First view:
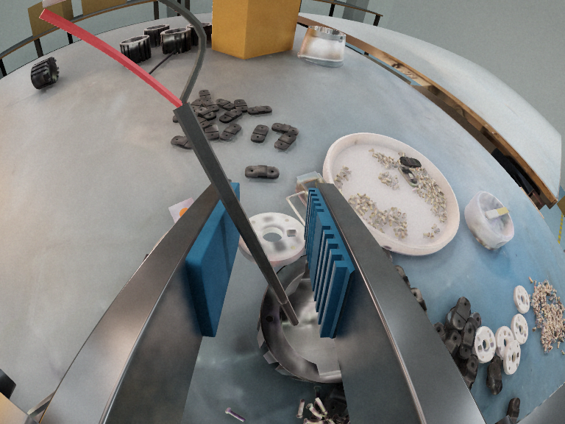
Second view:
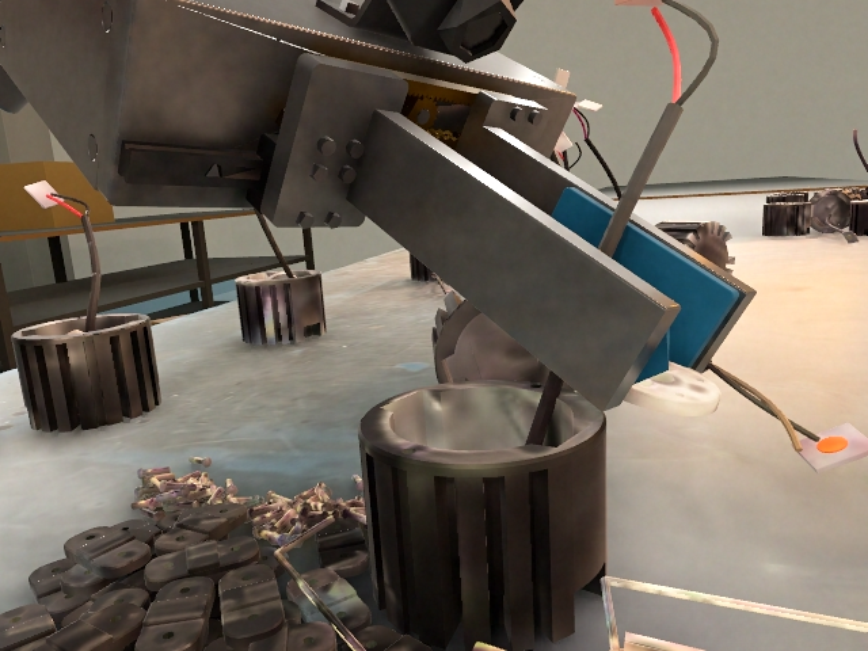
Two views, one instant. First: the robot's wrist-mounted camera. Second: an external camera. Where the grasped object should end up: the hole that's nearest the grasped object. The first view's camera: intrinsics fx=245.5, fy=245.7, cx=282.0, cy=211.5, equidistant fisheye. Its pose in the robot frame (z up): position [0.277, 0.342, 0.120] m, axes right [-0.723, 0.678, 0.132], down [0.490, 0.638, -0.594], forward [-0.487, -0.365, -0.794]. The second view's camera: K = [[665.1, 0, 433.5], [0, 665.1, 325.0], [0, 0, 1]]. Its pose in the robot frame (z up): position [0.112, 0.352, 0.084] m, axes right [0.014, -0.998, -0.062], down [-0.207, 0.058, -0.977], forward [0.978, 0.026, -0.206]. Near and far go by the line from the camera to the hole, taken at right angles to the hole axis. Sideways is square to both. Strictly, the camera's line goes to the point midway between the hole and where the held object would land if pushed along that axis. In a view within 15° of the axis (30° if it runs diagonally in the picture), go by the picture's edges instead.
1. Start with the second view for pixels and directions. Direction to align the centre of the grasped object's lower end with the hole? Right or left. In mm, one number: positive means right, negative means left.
-34.5
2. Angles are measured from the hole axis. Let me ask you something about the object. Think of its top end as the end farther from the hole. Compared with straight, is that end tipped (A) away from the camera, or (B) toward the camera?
B
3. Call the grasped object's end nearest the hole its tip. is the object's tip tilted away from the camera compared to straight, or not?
yes
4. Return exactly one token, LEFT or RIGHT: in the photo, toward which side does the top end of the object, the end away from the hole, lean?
RIGHT
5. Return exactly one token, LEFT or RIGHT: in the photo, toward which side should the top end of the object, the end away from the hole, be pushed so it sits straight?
LEFT
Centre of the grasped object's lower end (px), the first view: (272, 239)
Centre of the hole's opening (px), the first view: (332, 314)
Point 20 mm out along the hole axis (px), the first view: (354, 297)
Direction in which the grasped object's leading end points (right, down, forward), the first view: [-0.05, 0.77, 0.63]
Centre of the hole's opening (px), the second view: (480, 414)
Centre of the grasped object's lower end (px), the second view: (651, 386)
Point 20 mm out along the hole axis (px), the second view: (475, 320)
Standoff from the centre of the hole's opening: 4.6 mm
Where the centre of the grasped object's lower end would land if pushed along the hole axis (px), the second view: (651, 408)
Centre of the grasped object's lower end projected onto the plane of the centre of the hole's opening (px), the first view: (271, 245)
